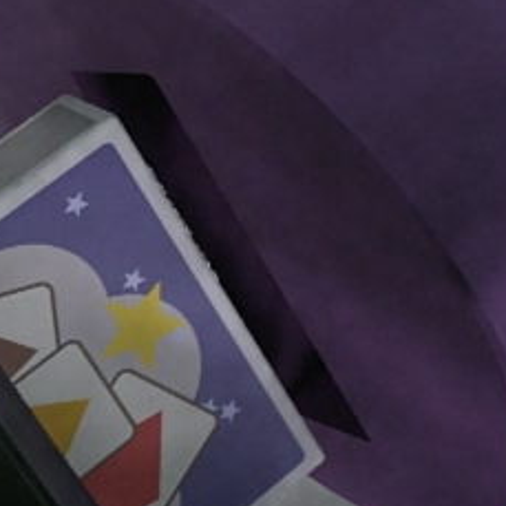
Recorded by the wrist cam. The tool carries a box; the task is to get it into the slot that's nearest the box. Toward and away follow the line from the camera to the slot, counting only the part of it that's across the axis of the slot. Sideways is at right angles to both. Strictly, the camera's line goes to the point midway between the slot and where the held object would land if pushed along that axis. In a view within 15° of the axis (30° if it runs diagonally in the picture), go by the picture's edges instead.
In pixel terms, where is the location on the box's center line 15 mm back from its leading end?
(106, 346)

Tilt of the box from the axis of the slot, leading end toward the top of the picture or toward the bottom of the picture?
down

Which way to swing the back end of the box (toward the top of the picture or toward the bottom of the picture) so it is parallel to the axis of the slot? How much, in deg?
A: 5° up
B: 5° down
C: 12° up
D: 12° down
B

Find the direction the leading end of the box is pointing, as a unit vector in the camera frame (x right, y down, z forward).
[0.79, -0.57, 0.23]

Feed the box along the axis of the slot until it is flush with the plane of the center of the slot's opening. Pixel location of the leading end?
(220, 256)

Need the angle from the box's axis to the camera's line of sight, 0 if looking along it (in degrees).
79

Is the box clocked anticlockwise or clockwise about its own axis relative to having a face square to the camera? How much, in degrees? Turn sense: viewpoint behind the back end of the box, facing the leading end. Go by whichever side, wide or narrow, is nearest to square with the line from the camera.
27° clockwise

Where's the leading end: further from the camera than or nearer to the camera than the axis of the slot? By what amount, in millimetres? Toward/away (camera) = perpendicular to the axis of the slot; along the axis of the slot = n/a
0.2 mm nearer

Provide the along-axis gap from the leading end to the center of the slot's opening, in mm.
3.8

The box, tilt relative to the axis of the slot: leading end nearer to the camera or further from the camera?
nearer

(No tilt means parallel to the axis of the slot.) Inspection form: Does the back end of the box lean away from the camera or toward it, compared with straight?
The back end leans 9° away from the camera.

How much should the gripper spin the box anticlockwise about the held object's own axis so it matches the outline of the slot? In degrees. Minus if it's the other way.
1

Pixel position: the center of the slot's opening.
(220, 257)

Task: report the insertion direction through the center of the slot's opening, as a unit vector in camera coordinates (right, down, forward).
[0.72, -0.58, 0.39]

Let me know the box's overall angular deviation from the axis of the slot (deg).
10
